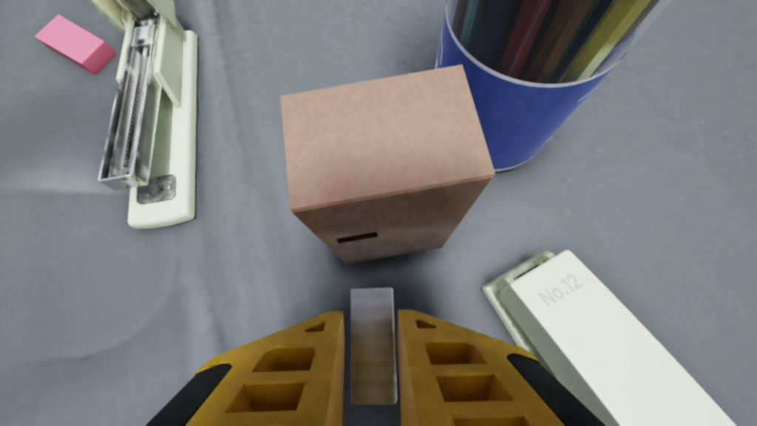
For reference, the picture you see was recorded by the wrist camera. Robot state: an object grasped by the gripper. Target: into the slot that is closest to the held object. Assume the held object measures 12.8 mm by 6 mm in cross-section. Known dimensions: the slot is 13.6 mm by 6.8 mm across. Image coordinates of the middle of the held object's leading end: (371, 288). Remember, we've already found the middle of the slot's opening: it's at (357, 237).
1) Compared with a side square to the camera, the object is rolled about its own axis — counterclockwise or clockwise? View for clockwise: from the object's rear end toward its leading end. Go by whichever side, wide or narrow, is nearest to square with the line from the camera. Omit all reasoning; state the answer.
counterclockwise

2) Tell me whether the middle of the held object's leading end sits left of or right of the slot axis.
right

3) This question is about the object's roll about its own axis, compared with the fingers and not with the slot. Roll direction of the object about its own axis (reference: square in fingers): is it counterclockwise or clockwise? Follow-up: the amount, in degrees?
counterclockwise, 11 degrees

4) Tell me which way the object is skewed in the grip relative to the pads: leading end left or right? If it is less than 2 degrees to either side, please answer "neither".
neither

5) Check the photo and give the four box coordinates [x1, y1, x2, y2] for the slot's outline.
[335, 231, 377, 243]

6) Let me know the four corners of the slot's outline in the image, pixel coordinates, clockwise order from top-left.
(335, 239), (376, 231), (377, 236), (338, 243)

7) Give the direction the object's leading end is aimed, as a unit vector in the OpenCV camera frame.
[-0.03, -0.95, 0.30]

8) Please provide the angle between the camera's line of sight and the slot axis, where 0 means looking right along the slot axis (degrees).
76 degrees

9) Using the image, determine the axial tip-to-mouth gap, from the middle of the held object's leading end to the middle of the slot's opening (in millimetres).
17 mm

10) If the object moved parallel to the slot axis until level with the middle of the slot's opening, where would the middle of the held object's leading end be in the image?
(363, 236)

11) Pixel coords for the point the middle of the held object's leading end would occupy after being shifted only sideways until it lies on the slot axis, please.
(364, 289)
